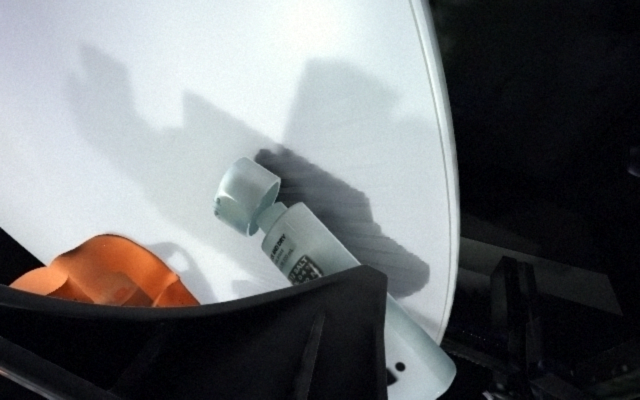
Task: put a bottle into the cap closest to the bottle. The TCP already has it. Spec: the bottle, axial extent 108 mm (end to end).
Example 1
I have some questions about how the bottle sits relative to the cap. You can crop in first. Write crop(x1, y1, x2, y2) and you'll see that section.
crop(220, 130, 380, 290)
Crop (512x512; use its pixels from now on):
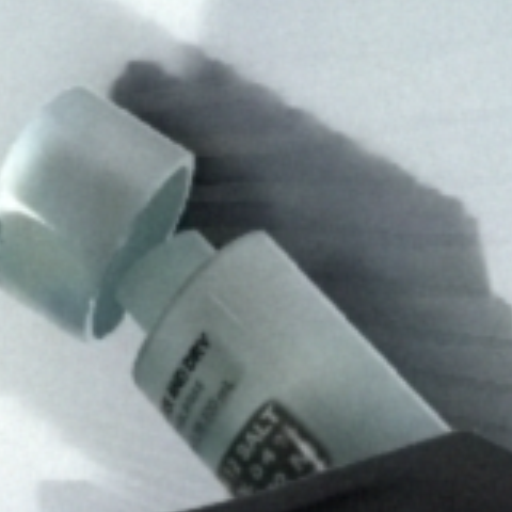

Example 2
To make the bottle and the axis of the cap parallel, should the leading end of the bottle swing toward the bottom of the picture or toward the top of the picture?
Down

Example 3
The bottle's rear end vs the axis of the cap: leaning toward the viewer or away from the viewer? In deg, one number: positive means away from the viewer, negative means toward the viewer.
-13
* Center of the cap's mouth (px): (138,256)
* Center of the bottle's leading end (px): (159,267)
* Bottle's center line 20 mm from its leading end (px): (233,350)
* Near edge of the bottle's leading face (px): (143,253)
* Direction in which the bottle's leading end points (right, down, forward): [-0.67, -0.68, 0.30]
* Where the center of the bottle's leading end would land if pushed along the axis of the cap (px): (139,254)
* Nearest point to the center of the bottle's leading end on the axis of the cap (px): (158,269)
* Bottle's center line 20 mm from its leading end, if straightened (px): (256,329)
